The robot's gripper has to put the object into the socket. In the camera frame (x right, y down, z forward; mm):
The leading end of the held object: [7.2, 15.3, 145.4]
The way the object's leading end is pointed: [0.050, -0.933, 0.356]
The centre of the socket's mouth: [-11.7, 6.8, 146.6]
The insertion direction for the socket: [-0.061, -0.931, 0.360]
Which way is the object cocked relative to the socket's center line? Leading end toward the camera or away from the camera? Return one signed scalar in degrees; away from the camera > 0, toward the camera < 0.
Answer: 0
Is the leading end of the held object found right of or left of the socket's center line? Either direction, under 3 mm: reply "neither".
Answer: Right
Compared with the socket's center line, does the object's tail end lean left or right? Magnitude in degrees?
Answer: Left, 6°
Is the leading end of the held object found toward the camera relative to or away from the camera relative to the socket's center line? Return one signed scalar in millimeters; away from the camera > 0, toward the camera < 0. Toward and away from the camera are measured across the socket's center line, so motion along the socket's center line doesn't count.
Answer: 2
